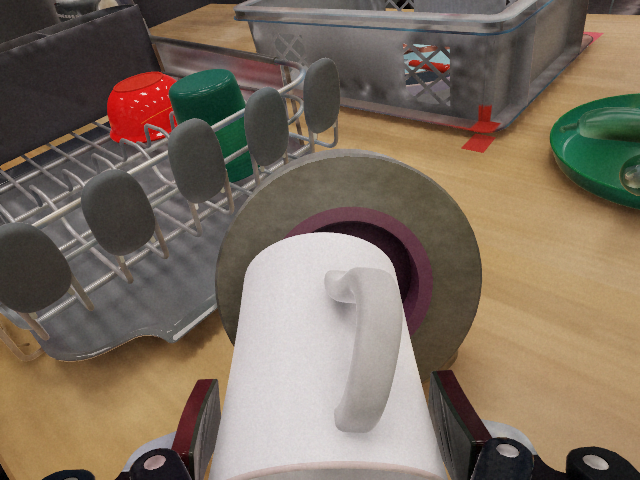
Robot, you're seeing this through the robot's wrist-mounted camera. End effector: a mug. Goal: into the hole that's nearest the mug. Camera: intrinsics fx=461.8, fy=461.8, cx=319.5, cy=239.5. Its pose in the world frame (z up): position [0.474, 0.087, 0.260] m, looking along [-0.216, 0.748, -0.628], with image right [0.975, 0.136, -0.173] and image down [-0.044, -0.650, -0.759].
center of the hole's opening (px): (349, 289)
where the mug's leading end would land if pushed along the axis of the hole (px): (319, 268)
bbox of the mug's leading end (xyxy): [244, 231, 395, 324]
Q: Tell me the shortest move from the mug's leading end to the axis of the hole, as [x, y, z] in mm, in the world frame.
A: [12.8, -2.2, -11.7]
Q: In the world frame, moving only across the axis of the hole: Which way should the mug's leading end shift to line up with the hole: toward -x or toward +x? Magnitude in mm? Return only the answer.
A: +x, 13 mm
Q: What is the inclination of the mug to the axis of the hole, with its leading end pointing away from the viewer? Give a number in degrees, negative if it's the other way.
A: -32
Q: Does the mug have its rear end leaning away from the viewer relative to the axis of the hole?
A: yes
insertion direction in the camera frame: [-0.02, -0.26, 0.97]
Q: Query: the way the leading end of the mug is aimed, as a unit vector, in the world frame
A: [-0.15, 0.98, 0.14]
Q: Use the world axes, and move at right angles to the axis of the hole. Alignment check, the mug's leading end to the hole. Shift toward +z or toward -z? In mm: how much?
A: -z, 12 mm
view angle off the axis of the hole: 22°
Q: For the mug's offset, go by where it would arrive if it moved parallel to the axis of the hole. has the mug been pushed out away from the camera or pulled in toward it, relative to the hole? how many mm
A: pulled in toward the camera, 12 mm
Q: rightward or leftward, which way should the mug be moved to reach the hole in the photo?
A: rightward
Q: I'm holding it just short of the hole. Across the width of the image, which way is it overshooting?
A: To the left.
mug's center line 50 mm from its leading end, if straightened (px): (324, 338)
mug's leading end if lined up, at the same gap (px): (353, 305)
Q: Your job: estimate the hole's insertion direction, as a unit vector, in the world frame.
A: [-0.22, 0.89, -0.41]
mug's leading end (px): (320, 283)
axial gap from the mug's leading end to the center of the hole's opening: 19 mm
